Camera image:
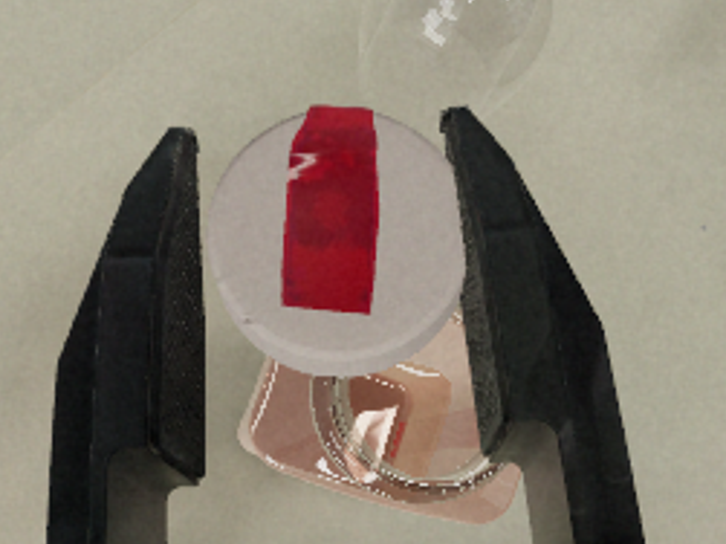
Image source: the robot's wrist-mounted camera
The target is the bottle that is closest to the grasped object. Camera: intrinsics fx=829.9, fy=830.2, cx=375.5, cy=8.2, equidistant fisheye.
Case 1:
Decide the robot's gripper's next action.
Tilt the grasped object's tail end 10 degrees to the right, pivoting on its leading end. Shift the grasped object 18.9 mm to the right and 20.6 mm toward the bottom of the picture. Then guide it straight on.
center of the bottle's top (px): (444, 387)
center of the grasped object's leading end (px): (341, 251)
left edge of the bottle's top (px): (337, 386)
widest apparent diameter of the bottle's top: 206 px
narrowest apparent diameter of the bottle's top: 201 px
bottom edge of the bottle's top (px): (445, 491)
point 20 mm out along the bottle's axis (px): (480, 375)
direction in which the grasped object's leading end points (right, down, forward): [-0.01, 0.51, 0.86]
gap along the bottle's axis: 10.4 mm
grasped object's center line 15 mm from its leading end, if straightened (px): (356, 225)
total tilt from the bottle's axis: 10 degrees
